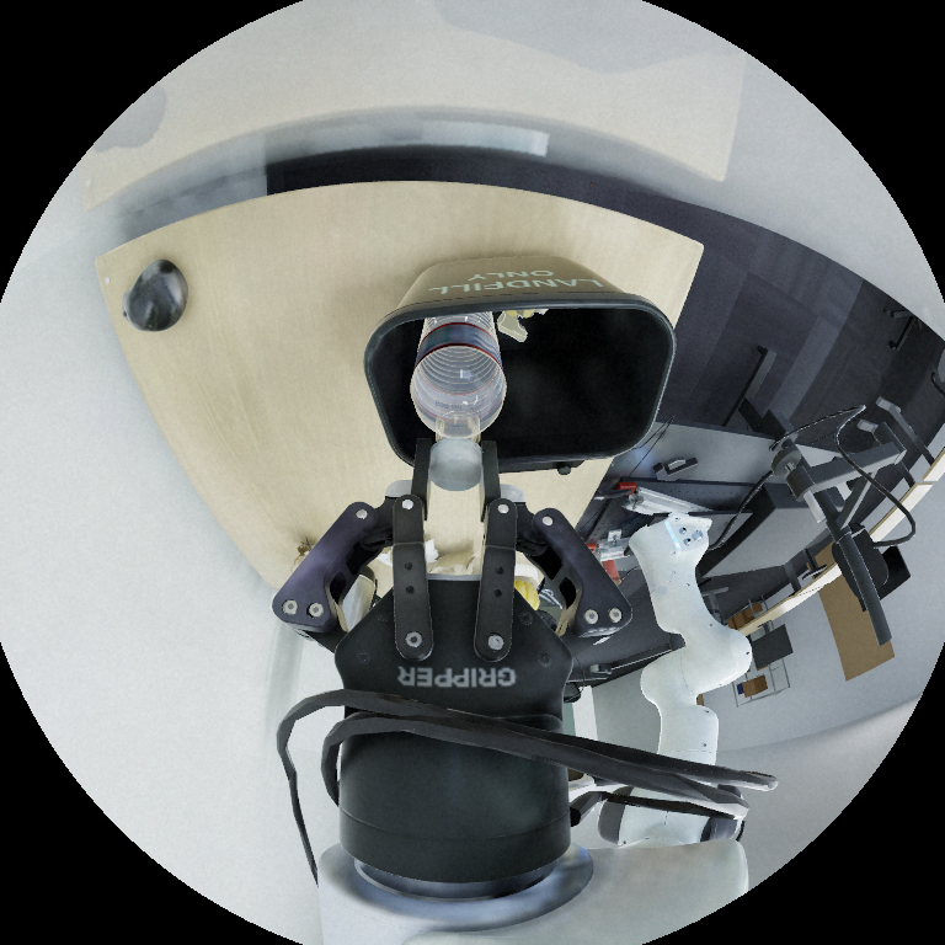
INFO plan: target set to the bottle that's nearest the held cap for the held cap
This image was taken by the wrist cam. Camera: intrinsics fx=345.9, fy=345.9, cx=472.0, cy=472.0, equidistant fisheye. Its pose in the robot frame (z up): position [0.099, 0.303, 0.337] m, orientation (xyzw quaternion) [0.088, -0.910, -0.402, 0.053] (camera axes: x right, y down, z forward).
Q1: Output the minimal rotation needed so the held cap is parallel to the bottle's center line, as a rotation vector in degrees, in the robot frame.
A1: [1, 0, 0]
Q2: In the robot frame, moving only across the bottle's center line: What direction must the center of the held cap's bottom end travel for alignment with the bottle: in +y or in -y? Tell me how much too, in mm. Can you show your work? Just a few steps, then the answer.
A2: Move right ≈ 0.8 mm, along [-0.99, -0.17, 0.00]
Move away from the camera ≈ 3.9 mm, along [-0.17, 0.99, 0.00]
y: 0.8 × -0.17 + 3.9 × 0.99 = 3.7 mm
So: 3.7 mm +y
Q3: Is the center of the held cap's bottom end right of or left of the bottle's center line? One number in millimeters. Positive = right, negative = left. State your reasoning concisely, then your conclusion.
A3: Leading end at (456,457), bottle at (457,438)
Gap along the axis ≈ 19.3 mm
Pushed straight on, it lands at (456,432)
Its miss has a component of 1.5 px left
Scale that way ≈ 1.79 px/mm
Offset = 1.5 / 1.79 = 0.8 mm
So: -0.8
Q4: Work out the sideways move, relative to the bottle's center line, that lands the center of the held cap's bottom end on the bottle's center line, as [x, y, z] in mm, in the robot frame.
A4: [-1.4, 3.7, 0.0]
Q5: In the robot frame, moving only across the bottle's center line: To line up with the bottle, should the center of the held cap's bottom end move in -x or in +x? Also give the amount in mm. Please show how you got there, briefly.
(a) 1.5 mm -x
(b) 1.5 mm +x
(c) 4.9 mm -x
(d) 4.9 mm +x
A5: Move right ≈ 0.8 mm, along [-0.99, -0.17, 0.00]
Move away from the camera ≈ 3.9 mm, along [-0.17, 0.99, 0.00]
x: 0.8 × -0.99 + 3.9 × -0.17 = -1.5 mm
So: a
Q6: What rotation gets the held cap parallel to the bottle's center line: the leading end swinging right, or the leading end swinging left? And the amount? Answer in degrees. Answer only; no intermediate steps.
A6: 0°
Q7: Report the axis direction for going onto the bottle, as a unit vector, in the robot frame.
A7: [0.00, 0.00, -1.00]
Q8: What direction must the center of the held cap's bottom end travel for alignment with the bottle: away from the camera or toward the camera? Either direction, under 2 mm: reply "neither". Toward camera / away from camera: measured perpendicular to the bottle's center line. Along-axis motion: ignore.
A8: Away
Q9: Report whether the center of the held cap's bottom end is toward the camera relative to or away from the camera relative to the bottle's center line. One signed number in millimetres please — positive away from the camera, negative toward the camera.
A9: -3.9
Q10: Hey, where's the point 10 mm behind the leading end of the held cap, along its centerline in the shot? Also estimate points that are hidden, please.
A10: (456,472)
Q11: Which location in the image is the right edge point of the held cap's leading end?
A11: (484,457)
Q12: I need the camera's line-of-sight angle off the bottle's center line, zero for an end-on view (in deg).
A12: 42
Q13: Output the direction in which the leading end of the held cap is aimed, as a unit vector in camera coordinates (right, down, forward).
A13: [-0.02, -0.75, 0.66]
